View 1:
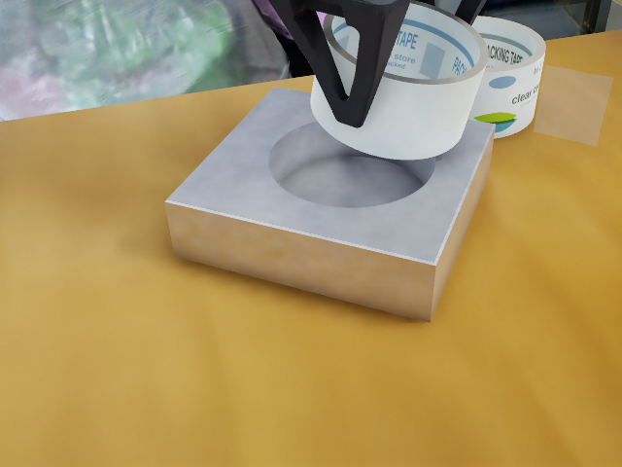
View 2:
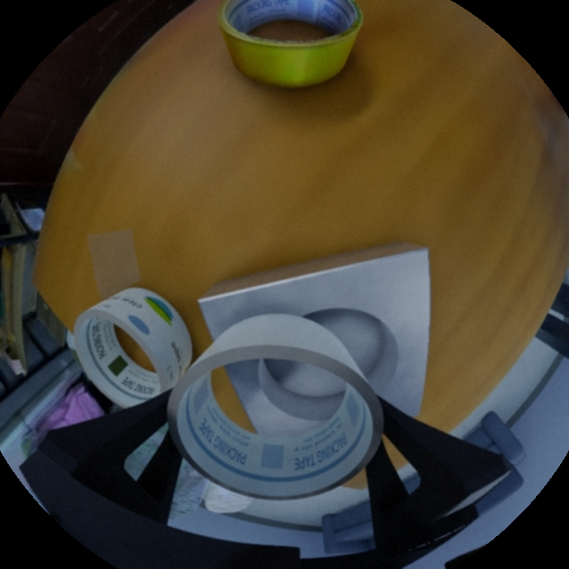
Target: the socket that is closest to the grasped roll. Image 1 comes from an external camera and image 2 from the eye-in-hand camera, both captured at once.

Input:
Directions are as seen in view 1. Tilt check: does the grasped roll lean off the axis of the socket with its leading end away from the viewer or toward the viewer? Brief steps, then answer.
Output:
Leading end at (387, 110)
30 mm back along its center line: (399, 62)
If it were straight, that would be at (389, 59)
The difference has a component of 2.3 px toward the viewer
At about 0.84 px/mm, that's 2.3 / 0.84 = 2.7 mm
Its rear end leans asin(2.7 / 30) = 5° that way, so its leading end points away from the viewer
Answer: away
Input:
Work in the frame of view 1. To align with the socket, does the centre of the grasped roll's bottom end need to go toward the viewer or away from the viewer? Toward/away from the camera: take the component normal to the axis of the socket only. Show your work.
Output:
View 1: leading end at (387, 110), socket at (351, 158)
View 2: leading end at (277, 388), socket at (331, 374)
Let g be the gap along the axis, d the offset away from view 1's camera, and s the offset to the right in view 1
s ≈ 18.8 mm
In view 1 it looks 26.1 mm out along the axis: 0.84 g + 0.54 d - 0.02 s = 26.1
In view 2 it looks -30.0 mm across the axis (right is positive): -0.97 d - 0.24 s = -30.0
Solving: g = 14.6 mm, d = 26.3 mm
Answer: toward
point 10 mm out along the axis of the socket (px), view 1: (351, 142)
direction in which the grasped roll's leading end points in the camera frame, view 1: [-0.14, 0.71, 0.69]
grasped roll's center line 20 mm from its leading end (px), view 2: (276, 409)
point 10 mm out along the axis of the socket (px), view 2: (334, 385)
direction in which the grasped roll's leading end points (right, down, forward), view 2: [0.02, -0.08, 1.00]
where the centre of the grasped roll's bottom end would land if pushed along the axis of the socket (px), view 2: (278, 372)
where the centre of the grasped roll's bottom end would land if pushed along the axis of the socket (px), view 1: (386, 133)
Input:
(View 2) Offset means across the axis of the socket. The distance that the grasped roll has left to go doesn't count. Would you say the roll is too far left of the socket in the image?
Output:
Yes
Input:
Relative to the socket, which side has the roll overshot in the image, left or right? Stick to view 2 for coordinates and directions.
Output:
Left
